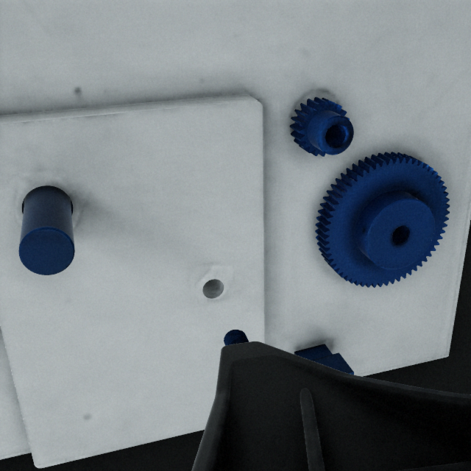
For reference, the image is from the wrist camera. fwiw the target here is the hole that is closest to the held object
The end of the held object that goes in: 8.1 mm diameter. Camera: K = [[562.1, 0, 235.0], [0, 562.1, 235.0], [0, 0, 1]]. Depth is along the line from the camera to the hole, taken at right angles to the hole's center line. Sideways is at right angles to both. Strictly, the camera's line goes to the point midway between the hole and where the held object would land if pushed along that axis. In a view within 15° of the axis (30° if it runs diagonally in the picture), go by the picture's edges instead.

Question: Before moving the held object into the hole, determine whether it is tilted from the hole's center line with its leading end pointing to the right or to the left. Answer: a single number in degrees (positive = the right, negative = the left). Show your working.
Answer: Leading end at [235, 339]
10 mm back along its center line: [240, 352]
If it were straight, that would be at [243, 355]
The difference has a component of 1.1 px to the left
At about 2.98 px/mm, that's 1.1 / 2.98 = 0.4 mm
Its rear end leans asin(0.4 / 10) = 2° that way, so its leading end points to the right
Answer: 2
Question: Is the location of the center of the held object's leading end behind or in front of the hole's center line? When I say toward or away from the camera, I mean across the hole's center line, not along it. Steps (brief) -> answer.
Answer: Leading end at [235, 339], hole at [213, 289]
Gap along the axis ≈ 38.7 mm
Pushed straight in, it lands at [208, 286]
Its miss has a component of 4.3 px toward the viewer
Scale that way ≈ 2.04 px/mm
Offset = 4.3 / 2.04 = 2.1 mm
Answer: In front
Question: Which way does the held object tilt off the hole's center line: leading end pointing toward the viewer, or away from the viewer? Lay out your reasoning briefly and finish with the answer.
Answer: Leading end at [235, 339]
10 mm back along its center line: [240, 352]
If it were straight, that would be at [243, 355]
The difference has a component of 3.5 px toward the viewer
At about 2.32 px/mm, that's 3.5 / 2.32 = 1.5 mm
Its rear end leans asin(1.5 / 10) = 9° that way, so its leading end points away from the viewer
Answer: Away
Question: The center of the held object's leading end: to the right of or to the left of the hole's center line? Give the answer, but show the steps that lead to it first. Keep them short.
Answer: Leading end at [235, 339], hole at [213, 289]
Gap along the axis ≈ 38.7 mm
Pushed straight in, it lands at [208, 286]
Its miss has a component of 3.4 px to the left
Scale that way ≈ 2.42 px/mm
Offset = 3.4 / 2.42 = 1.4 mm
Answer: Left
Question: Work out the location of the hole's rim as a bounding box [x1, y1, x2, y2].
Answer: [203, 279, 223, 298]
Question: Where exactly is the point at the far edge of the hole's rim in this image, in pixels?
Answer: [217, 297]
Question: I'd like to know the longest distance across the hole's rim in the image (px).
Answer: 22
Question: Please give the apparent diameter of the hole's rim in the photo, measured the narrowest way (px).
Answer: 18
